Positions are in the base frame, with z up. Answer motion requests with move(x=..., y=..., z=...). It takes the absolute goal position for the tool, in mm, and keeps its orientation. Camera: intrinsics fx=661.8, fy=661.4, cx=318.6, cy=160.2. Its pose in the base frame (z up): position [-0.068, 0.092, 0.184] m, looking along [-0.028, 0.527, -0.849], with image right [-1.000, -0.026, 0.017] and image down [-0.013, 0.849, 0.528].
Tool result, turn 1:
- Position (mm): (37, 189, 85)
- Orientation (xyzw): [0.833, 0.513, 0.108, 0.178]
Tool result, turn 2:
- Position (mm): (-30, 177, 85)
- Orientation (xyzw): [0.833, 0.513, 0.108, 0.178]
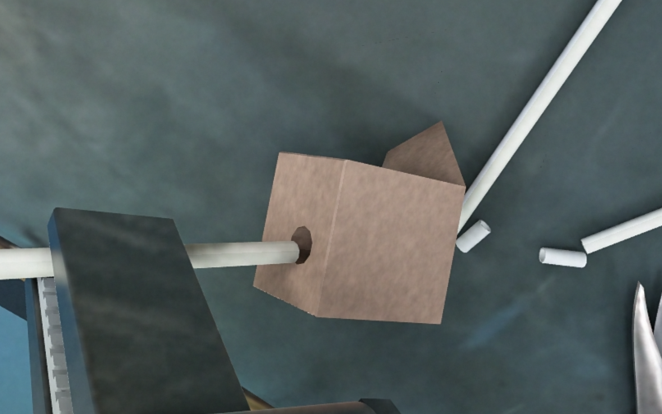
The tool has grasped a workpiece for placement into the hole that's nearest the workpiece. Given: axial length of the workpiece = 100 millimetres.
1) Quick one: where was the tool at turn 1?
(37, 189, 85)
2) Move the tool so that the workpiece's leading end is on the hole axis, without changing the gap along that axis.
move(x=-31, y=175, z=85)
